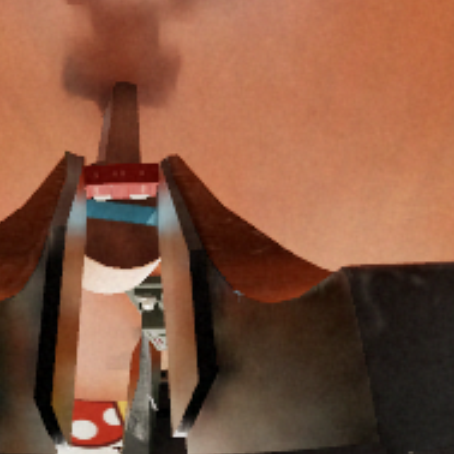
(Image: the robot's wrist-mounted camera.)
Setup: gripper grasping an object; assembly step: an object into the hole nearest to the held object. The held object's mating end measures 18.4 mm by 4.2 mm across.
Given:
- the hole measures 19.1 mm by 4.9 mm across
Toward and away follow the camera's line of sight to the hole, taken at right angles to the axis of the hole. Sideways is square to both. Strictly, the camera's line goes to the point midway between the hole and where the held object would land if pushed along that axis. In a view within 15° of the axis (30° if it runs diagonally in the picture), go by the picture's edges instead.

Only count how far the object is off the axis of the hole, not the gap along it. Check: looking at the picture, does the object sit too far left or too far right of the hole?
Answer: Too far left

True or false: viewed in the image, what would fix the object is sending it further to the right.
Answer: True

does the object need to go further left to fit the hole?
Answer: no

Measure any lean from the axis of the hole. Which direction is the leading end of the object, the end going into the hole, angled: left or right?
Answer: right

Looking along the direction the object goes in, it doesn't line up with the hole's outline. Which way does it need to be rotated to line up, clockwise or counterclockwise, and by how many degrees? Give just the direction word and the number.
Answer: clockwise 5

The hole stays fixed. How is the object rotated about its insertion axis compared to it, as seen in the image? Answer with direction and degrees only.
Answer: counterclockwise 5 degrees

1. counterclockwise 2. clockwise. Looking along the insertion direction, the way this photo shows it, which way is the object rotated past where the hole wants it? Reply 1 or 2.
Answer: 1

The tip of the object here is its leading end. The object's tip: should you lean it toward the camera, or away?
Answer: toward

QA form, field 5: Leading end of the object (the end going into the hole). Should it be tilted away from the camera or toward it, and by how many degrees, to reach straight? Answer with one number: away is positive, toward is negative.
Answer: -13°

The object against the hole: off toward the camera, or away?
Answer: away
